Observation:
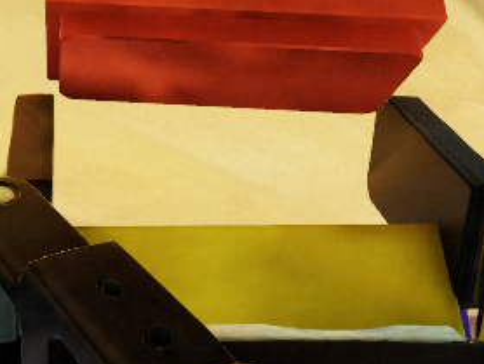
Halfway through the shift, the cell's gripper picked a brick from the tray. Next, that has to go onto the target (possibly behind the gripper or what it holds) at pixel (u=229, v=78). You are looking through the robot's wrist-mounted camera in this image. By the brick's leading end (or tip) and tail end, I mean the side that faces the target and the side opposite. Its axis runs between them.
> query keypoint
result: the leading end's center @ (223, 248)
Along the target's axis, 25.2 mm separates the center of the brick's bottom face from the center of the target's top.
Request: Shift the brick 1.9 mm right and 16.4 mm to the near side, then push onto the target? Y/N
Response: No. Swing the brick's tail end 4.0 degrees left, pivoting on its leading end. Then make that move, and push it straight on.

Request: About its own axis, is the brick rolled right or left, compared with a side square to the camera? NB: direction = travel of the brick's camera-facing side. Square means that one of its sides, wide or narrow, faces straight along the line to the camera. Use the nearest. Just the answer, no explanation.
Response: Right
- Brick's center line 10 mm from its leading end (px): (230, 308)
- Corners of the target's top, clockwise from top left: (58, 34), (432, 53), (376, 116), (58, 100)
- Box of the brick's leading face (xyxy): [41, 223, 441, 270]
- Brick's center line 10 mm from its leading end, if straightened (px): (225, 308)
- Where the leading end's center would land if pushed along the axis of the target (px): (219, 114)
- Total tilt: 4.0 degrees
